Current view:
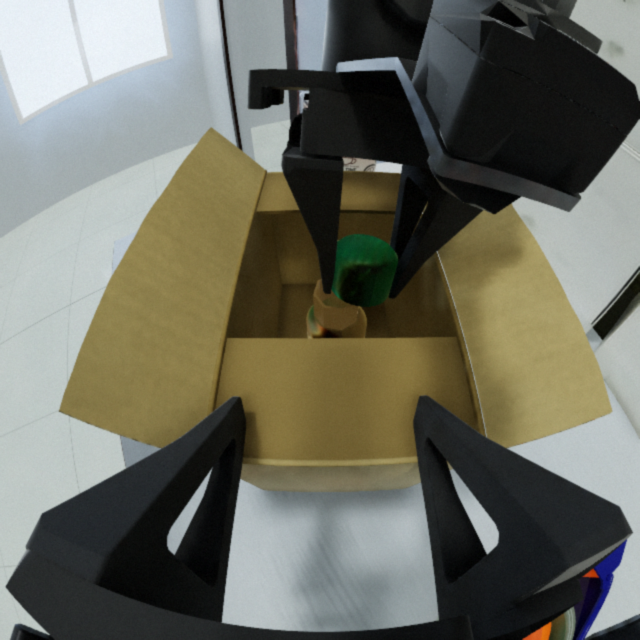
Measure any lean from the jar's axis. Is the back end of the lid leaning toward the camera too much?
No

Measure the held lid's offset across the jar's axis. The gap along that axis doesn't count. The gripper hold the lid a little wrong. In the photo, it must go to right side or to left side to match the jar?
Left side

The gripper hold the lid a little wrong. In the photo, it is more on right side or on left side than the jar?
Right side

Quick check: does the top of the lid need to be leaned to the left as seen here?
Yes.
